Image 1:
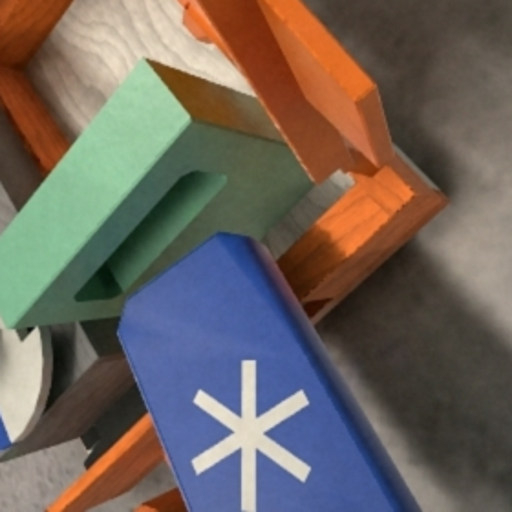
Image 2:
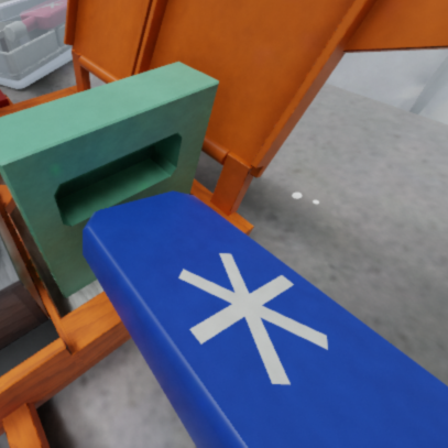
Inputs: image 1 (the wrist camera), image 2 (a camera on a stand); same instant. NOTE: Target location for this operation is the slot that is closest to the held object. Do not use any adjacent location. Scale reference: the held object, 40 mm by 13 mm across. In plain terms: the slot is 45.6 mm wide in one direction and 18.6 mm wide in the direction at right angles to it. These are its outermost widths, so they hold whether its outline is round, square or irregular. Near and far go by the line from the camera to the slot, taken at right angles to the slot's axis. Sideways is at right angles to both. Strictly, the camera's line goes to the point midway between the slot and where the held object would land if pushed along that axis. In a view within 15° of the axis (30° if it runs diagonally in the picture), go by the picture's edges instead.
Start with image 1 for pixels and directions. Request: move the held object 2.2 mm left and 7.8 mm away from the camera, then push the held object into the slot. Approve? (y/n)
No. That move goes the wrong way. Swing the held object's tail end 7.4° right and 6.0° away from the camera, pivoting on its leading end. Roll it 12.3° counterclockwise, as seen from its tail end. Move the held object 2.2 mm left and 7.8 mm toward the camera. Then guide it straight in.
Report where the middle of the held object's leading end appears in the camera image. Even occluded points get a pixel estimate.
[180, 269]
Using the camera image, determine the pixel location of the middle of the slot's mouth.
[149, 239]
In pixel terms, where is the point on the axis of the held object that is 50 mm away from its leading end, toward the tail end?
[280, 471]
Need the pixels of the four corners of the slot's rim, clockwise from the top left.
[187, 169], [232, 176], [118, 298], [67, 302]
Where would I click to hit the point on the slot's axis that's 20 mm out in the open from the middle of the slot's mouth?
[195, 308]
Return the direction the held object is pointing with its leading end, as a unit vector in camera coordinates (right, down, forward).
[-0.39, -0.72, 0.57]
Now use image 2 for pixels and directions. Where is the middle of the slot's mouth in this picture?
[124, 179]
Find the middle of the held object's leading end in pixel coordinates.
[133, 213]
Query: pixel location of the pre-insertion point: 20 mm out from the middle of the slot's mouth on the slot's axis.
[165, 220]
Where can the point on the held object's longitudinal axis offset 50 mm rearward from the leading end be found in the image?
[268, 357]
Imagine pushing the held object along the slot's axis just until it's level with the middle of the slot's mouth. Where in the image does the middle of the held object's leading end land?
[120, 198]
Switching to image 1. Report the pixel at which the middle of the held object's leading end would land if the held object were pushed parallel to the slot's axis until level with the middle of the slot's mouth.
[164, 245]
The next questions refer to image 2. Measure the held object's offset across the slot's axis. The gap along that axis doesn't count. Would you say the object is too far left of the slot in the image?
Yes
